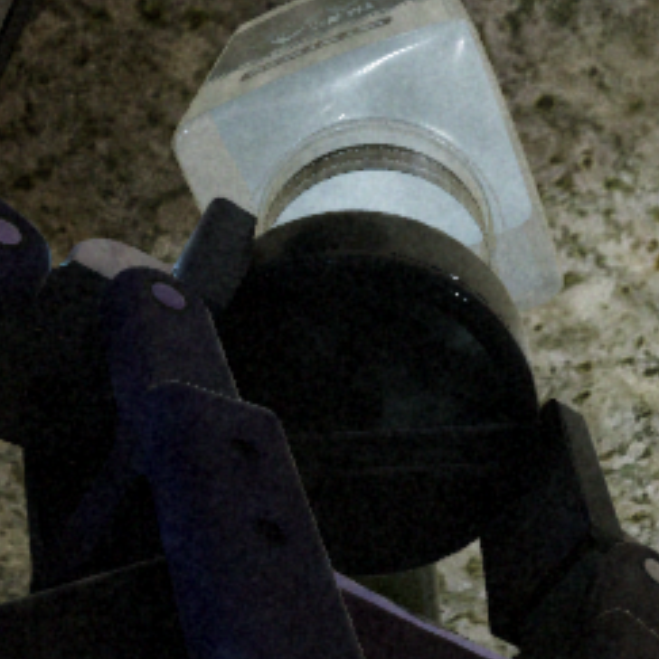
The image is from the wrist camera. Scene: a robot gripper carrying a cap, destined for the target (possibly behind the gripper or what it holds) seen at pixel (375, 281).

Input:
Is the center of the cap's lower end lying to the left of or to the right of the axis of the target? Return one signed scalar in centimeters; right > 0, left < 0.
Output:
-0.32

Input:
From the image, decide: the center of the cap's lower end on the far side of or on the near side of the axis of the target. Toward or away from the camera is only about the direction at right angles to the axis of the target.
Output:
near side

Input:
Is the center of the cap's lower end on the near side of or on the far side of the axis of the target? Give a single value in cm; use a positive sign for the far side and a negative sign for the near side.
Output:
-0.34

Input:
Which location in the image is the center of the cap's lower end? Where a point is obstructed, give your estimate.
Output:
(357, 370)

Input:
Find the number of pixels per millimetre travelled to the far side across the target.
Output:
4.7

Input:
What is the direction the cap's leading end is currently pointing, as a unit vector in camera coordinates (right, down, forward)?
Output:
[0.02, -0.46, 0.89]

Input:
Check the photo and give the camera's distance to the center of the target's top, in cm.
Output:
21.0 cm

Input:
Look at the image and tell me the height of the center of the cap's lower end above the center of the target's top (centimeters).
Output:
4.24 cm

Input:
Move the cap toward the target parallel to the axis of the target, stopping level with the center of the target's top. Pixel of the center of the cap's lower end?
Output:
(358, 265)

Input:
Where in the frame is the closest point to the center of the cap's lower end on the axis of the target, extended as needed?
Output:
(377, 388)
